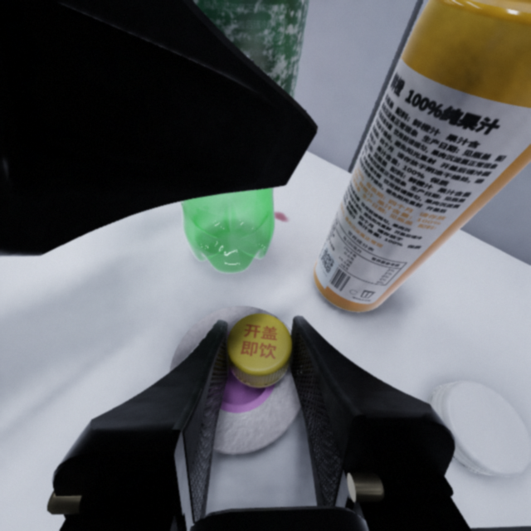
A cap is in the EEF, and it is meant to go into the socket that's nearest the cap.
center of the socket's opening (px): (239, 367)

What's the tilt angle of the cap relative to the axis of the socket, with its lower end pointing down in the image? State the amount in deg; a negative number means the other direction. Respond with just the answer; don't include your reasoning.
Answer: 7
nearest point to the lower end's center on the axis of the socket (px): (239, 365)

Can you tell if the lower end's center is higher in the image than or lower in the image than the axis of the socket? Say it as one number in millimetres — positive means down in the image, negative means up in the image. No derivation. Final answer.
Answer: -5.1

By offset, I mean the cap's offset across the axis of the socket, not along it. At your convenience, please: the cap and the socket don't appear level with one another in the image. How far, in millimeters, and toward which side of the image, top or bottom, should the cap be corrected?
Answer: Toward the bottom, 5.1 mm

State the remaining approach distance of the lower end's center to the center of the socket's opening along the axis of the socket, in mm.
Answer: Hard to tell from nearly end-on: probably 0 to 11 mm. A look from the side would help.
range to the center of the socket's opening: 13.3 cm
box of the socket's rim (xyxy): [206, 335, 271, 404]

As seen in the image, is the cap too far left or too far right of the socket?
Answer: Too far right

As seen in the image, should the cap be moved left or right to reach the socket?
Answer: Left
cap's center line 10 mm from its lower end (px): (259, 346)
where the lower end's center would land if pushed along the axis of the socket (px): (258, 357)
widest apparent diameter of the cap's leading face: 61 px
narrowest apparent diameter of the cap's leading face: 60 px
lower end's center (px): (259, 355)
